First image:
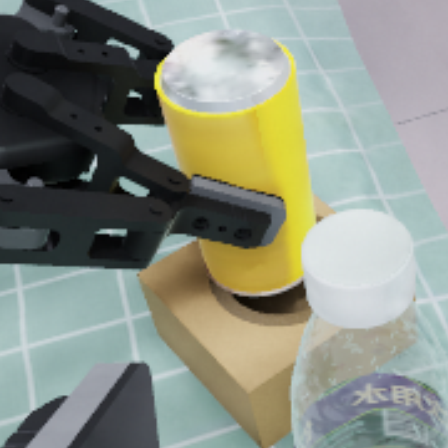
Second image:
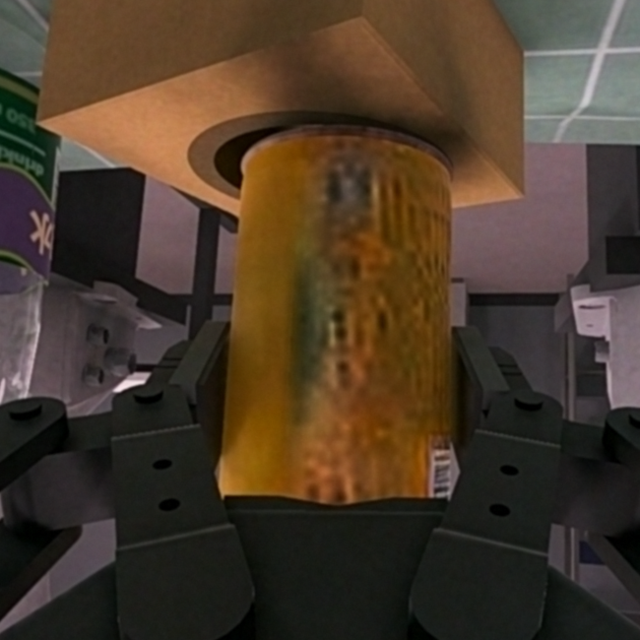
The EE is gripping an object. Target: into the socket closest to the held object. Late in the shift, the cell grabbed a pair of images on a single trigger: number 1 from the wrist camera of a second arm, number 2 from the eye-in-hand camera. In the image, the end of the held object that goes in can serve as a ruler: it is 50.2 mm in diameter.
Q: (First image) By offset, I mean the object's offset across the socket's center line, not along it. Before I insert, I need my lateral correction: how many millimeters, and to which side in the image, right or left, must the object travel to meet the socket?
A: 8.6 mm, right

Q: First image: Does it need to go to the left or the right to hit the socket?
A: right

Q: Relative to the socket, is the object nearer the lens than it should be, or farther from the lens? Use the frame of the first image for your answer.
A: Farther

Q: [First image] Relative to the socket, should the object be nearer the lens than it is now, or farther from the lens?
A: Nearer

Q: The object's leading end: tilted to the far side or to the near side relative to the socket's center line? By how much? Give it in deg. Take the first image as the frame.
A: 0.4° to the near side
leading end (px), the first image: (262, 253)
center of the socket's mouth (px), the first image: (285, 266)
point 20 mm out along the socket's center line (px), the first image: (279, 235)
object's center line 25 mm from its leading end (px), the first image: (254, 213)
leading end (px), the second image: (347, 172)
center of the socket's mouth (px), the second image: (321, 174)
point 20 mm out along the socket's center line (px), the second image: (317, 250)
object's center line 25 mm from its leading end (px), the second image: (343, 273)
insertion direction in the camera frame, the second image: [0.04, -0.98, 0.18]
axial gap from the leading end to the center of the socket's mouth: 2.9 mm
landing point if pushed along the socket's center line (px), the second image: (348, 160)
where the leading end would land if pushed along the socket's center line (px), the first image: (263, 258)
